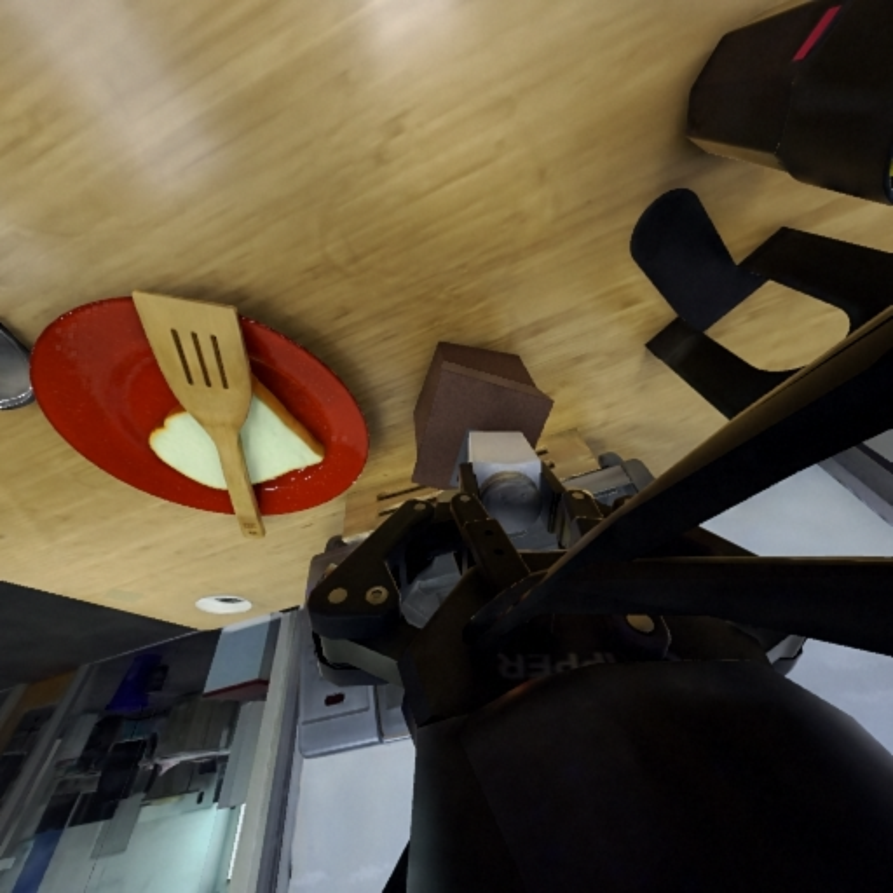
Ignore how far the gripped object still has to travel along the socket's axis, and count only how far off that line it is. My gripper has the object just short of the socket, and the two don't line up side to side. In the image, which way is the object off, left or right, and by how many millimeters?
Right, 5.6 mm
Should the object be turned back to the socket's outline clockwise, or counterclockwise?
clockwise
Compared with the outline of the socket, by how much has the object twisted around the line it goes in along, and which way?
Anticlockwise, 16°.
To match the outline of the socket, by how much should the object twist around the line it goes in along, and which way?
Clockwise, 16°.
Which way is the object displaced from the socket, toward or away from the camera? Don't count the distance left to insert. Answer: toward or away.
toward
